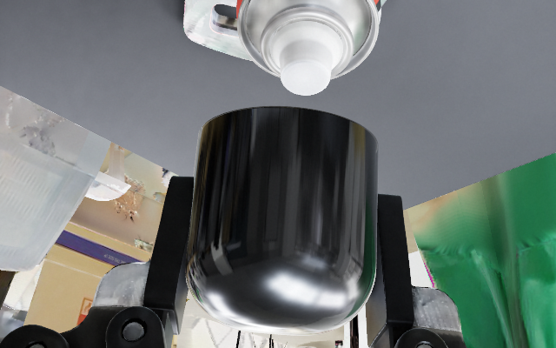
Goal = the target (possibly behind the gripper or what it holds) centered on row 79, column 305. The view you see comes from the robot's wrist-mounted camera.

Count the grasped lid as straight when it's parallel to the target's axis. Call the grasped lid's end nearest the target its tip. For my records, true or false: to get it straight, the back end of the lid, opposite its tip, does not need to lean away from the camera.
True
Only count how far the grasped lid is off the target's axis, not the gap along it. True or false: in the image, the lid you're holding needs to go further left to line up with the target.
False
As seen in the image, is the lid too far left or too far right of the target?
Too far left
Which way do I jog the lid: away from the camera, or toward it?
away
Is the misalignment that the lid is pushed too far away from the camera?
No
